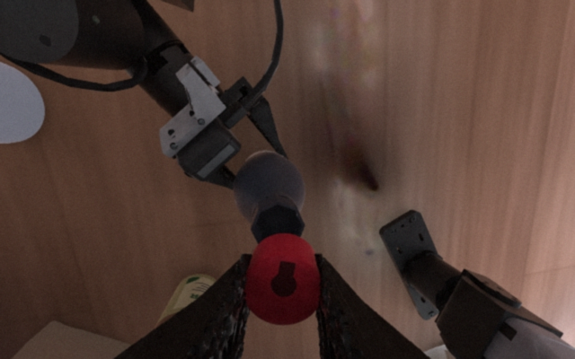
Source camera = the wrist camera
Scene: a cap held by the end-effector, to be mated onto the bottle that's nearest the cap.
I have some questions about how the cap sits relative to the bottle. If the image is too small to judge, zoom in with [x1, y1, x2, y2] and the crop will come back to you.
[170, 149, 380, 359]
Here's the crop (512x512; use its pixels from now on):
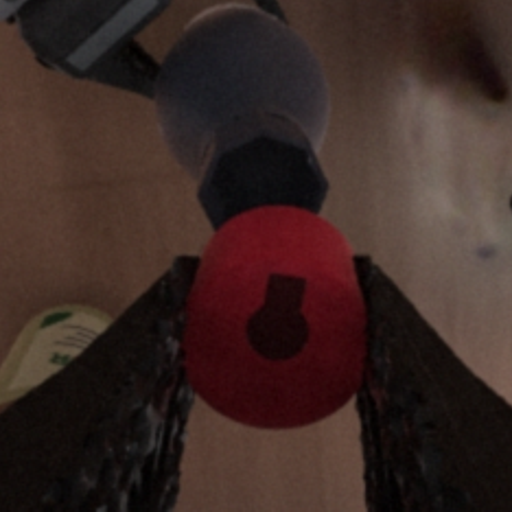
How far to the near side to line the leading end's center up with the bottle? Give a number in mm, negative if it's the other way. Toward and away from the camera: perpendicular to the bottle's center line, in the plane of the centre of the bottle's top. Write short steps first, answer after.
Leading end at [278, 279], bottle at [264, 192]
Gap along the axis ≈ 4.6 mm
Pushed straight on, it lands at [275, 266]
Its miss has a component of 74.3 px to the far side
Scale that way ≈ 4.49 px/mm
Offset = 74.3 / 4.49 = 16.5 mm
Answer: 16.5
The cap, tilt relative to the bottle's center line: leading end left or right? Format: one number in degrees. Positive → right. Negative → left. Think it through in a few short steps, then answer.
Leading end at [278, 279]
10 mm back along its center line: [276, 312]
If it were straight, that would be at [285, 312]
The difference has a component of 8.8 px left
At about 5.65 px/mm, that's 8.8 / 5.65 = 1.6 mm
Its tail end leans asin(1.6 / 10) = 9° that way, so its leading end points right
Answer: 9
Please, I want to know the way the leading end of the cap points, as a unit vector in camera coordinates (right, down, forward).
[0.02, -0.19, 0.98]
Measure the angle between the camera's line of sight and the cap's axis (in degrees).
34 deg
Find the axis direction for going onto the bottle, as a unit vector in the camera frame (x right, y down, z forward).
[-0.14, -0.18, 0.97]
